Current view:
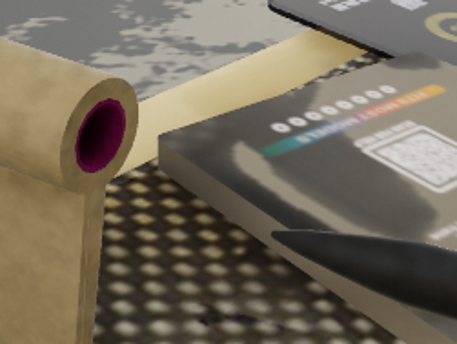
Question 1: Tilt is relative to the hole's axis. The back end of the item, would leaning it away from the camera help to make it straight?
Yes
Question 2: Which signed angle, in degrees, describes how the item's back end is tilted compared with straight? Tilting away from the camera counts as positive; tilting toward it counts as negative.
-4.6°
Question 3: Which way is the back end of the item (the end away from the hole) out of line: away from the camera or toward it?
Toward it
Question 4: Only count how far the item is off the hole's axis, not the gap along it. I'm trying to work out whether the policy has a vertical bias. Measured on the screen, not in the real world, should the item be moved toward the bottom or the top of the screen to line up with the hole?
Top
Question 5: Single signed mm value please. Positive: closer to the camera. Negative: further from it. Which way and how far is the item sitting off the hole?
-3.7
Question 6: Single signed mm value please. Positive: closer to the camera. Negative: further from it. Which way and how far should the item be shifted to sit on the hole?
3.7
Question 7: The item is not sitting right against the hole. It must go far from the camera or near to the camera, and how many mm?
Near to the camera, by 3.7 mm.
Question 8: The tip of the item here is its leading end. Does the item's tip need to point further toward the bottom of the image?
No
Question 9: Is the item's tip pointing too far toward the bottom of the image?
Yes
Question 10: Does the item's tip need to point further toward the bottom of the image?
No
